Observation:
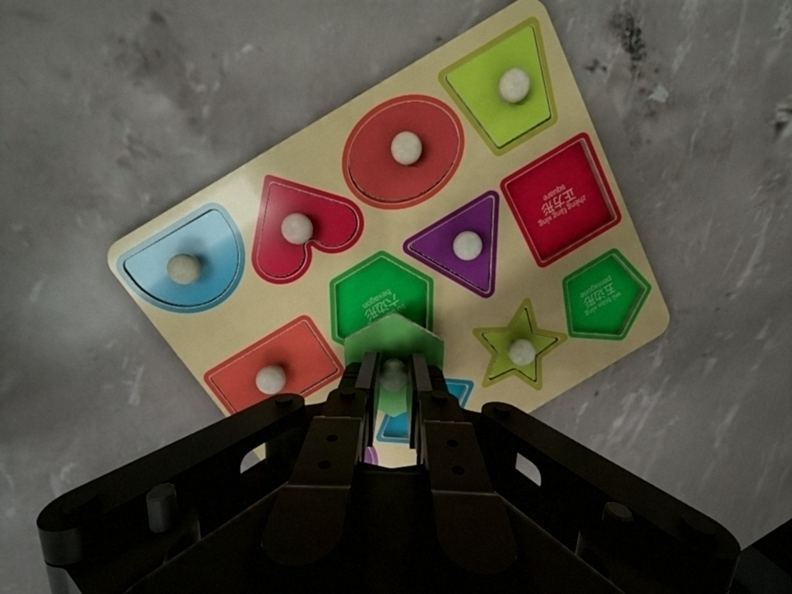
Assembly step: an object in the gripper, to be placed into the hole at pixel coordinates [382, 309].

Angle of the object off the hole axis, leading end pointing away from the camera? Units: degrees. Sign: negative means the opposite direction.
-2.1
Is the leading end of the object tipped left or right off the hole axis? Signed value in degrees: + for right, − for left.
+7.5
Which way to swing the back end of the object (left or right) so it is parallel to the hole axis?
Right
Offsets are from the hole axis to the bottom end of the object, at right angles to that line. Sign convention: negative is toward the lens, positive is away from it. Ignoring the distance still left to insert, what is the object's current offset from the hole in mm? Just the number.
21.8
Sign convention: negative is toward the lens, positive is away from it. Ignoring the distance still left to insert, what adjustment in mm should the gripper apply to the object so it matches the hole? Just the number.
-21.8
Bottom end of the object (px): (394, 364)
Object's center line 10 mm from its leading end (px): (393, 374)
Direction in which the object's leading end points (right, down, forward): [0.01, -0.26, 0.97]
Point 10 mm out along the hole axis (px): (384, 314)
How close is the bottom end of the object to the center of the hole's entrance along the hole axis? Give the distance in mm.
Can't tell exactly from nearly end-on: probably 3 to 22 mm. A side view would settle it.
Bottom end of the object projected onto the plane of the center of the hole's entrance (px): (390, 350)
